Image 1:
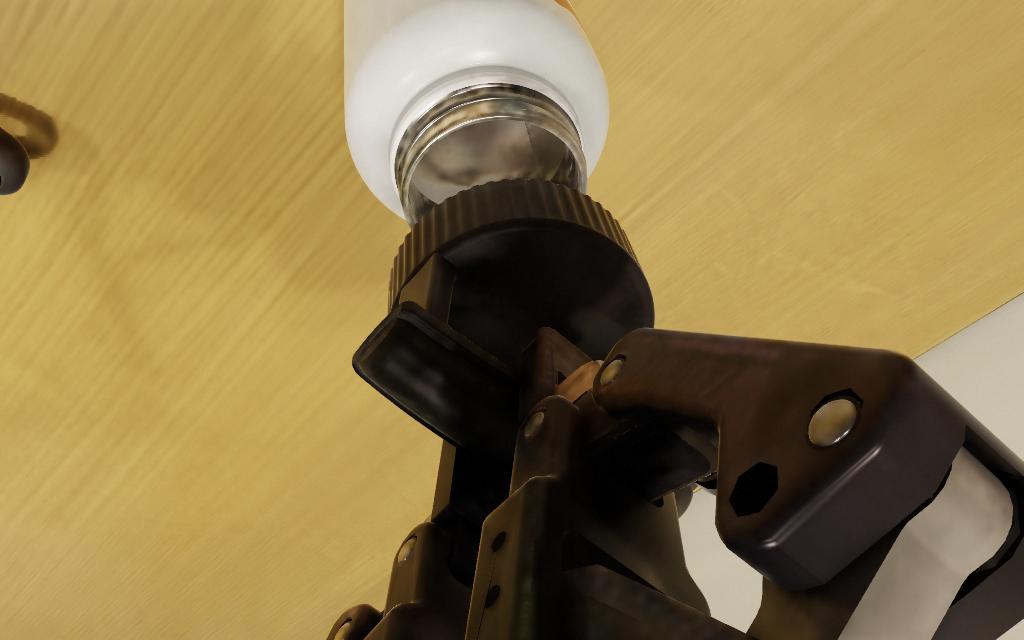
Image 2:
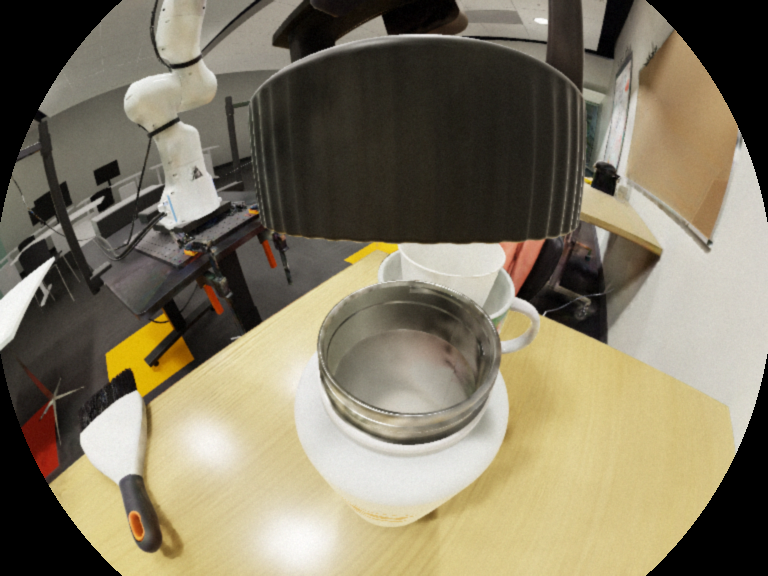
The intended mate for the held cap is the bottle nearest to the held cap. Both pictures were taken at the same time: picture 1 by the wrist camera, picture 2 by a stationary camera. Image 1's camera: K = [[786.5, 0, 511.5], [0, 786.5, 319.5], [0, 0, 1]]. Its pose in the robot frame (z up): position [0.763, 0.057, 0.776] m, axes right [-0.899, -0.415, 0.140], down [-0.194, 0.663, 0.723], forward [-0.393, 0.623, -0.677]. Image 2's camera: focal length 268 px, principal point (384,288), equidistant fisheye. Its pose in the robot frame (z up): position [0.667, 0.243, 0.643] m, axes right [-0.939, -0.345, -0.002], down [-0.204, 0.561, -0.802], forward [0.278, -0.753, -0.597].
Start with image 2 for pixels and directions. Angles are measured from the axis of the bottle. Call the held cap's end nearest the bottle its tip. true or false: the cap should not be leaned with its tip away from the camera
false
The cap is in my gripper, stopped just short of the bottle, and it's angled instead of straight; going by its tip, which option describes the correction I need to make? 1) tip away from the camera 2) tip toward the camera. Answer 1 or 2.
1
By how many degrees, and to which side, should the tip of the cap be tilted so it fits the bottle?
3.8° to the left
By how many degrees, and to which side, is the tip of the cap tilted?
3.8° to the right
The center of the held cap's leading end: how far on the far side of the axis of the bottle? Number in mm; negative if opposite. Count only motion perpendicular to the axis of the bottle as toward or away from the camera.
0.0
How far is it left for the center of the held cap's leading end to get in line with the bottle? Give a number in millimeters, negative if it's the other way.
-0.3
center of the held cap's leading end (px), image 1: (513,289)
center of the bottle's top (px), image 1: (495,197)
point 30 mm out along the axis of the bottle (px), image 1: (509,262)
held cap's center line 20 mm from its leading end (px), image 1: (522,333)
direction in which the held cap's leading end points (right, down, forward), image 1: [-0.11, -0.59, 0.80]
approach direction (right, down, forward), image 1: [-0.14, -0.72, 0.68]
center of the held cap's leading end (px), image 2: (419,202)
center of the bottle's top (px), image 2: (410,332)
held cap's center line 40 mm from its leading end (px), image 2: (412,35)
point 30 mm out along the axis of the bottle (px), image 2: (417,245)
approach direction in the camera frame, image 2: [0.00, 0.80, 0.60]
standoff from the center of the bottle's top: 41.0 mm
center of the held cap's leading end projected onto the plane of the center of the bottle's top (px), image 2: (409,332)
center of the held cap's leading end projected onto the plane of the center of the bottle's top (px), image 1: (494,197)
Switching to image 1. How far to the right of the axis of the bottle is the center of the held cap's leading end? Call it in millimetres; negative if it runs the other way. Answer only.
-0.2
